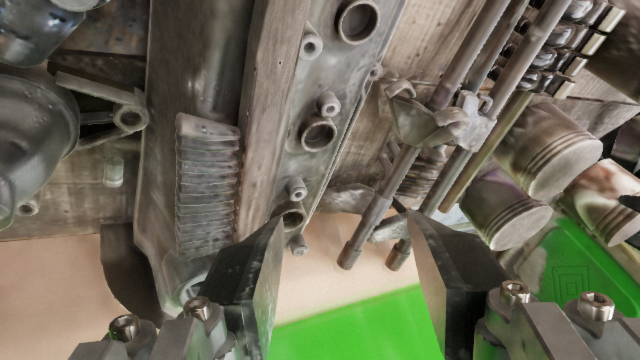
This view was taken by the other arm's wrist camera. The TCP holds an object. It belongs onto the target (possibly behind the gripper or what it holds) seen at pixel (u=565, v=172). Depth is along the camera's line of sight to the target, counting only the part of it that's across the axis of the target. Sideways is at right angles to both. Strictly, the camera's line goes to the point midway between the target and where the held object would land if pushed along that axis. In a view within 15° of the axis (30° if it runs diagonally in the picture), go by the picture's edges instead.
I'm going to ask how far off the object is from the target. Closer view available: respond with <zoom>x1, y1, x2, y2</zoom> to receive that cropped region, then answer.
<zoom>470, 90, 640, 260</zoom>
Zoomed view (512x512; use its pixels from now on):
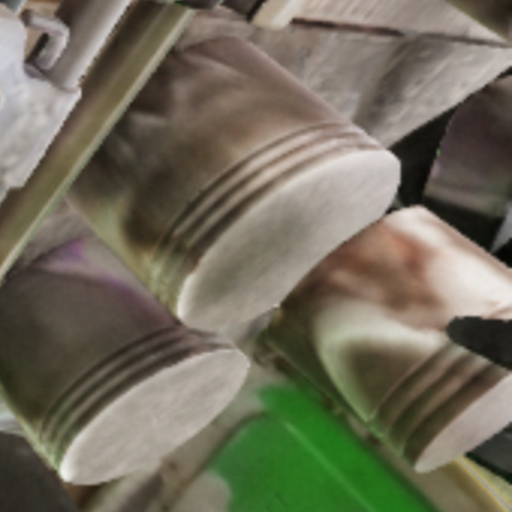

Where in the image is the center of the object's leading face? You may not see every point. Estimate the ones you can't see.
(344, 278)

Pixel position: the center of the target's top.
(287, 247)

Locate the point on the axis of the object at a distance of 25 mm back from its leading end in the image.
(417, 336)

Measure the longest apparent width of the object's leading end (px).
206

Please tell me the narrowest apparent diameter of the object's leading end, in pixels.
57

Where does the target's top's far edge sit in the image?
(321, 277)

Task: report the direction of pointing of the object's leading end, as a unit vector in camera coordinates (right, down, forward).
[-0.42, -0.66, 0.62]

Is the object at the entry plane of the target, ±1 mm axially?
no

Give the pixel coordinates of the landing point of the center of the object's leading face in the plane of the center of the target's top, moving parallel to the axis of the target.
(294, 232)

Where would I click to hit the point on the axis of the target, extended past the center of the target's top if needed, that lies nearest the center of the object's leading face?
(337, 292)

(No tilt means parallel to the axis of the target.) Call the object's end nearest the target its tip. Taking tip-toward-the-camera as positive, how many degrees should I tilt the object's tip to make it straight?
-3 degrees

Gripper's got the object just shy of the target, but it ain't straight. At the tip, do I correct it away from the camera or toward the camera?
Away

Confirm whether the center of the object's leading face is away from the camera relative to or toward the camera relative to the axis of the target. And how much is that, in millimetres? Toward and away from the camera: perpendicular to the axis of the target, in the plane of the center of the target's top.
Hard to tell from this view: somewhere between 8 mm toward and 3 mm away. A closer look or another angle would help.

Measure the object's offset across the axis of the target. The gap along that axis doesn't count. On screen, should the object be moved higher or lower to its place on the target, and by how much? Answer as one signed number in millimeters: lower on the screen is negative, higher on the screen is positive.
-4 mm

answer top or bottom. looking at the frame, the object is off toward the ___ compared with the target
top
